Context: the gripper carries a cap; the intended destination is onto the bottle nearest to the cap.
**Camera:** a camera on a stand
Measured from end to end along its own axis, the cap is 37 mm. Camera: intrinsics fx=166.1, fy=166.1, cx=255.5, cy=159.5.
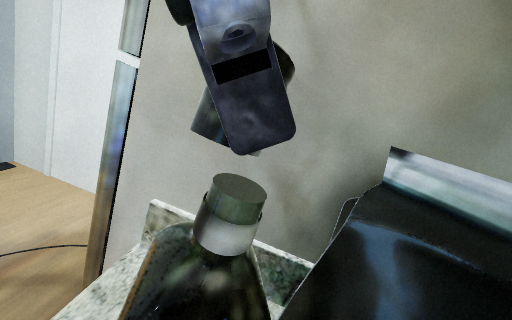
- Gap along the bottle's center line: 18.6 mm

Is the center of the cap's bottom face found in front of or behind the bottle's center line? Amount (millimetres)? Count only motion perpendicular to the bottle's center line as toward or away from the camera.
In front, 3.9 mm

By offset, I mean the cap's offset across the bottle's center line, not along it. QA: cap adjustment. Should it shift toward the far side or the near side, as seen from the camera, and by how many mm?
Far side, 3.9 mm
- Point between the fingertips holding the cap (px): (258, 143)
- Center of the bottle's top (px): (240, 186)
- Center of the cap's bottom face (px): (226, 142)

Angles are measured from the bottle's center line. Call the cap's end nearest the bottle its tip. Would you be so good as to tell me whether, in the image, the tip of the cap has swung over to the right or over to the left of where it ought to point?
It has swung 3° over to the left.

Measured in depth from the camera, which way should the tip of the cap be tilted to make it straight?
Away from the camera

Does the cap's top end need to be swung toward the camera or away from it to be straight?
The top end needs to be swung toward the camera.
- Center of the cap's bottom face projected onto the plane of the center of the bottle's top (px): (213, 180)
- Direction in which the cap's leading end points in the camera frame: [-0.39, 0.92, 0.11]
